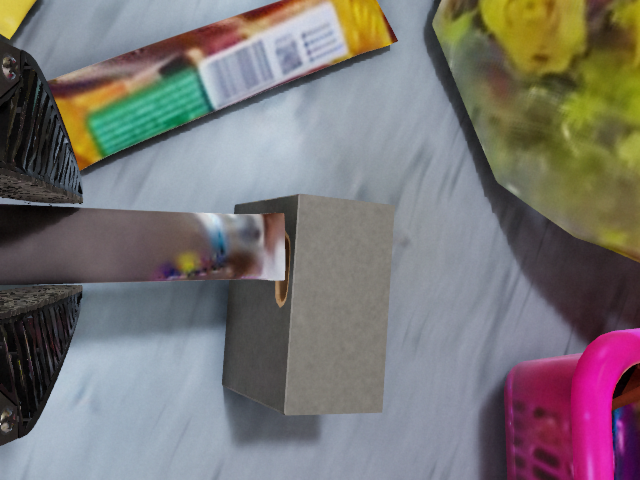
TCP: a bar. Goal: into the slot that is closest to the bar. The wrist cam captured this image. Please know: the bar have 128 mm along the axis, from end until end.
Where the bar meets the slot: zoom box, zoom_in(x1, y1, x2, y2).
zoom_in(30, 40, 420, 430)
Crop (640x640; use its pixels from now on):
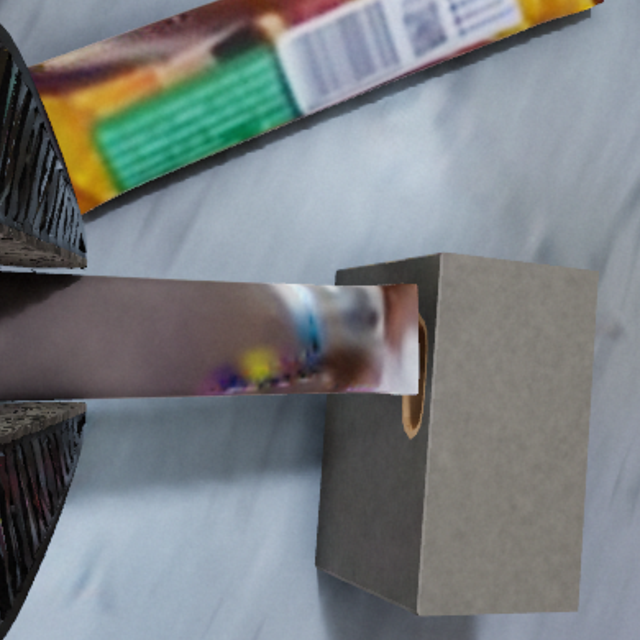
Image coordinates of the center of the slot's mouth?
[414, 376]
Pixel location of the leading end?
[418, 339]
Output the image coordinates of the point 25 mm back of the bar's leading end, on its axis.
[311, 338]
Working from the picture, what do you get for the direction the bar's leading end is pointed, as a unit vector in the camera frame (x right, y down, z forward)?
[0.77, 0.01, 0.64]
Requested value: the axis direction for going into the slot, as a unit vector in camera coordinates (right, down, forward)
[0.89, 0.08, 0.46]
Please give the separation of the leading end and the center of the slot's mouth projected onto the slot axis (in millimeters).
3 mm
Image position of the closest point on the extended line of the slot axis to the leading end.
[402, 375]
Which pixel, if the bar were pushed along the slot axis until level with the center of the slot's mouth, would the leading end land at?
[430, 340]
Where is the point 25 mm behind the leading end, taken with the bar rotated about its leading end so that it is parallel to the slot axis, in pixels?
[299, 329]
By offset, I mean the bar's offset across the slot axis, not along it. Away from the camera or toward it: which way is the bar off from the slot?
toward
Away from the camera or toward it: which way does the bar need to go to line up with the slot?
away
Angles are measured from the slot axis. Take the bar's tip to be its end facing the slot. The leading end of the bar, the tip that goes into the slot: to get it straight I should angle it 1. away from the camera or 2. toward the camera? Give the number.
2
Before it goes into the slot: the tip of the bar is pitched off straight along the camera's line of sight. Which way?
Away from the lens
